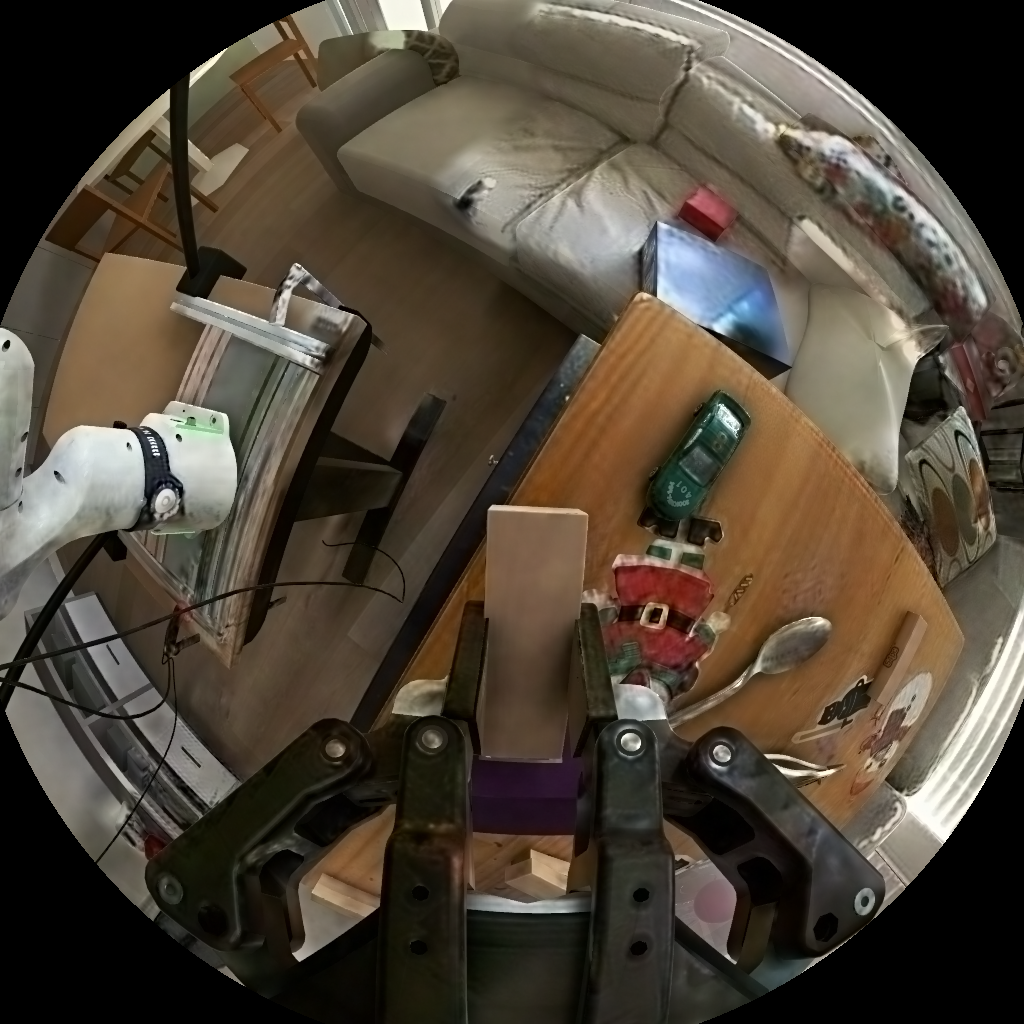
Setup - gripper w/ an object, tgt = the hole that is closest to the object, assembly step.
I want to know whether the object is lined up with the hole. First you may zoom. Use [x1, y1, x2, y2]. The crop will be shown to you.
[260, 380, 780, 900]
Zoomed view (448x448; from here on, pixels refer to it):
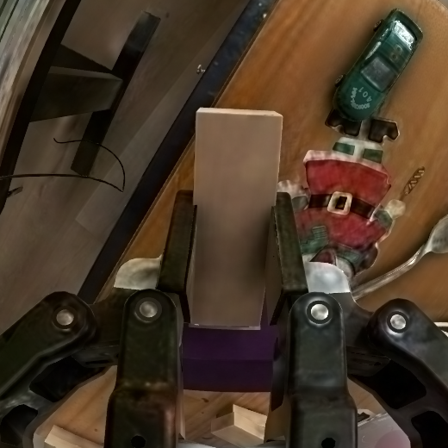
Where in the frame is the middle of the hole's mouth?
(225, 313)
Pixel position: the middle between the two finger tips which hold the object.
(232, 210)
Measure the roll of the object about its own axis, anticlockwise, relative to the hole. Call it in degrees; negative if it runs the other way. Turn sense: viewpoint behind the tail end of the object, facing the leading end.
1
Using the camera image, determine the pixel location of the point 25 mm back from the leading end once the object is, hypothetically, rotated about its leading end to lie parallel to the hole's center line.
(228, 267)
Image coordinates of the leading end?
(225, 313)
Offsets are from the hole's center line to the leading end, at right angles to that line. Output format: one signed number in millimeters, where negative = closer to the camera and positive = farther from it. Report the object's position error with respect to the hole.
-14.6
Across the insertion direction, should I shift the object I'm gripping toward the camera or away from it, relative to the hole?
I should shift it away from the camera.
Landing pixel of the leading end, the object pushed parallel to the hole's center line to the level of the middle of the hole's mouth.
(222, 338)
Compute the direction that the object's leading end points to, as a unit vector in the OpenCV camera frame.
[-0.05, 0.99, 0.10]
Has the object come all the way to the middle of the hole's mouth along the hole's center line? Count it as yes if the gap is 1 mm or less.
no
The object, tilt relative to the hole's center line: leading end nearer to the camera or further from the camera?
nearer
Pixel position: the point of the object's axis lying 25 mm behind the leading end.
(229, 258)
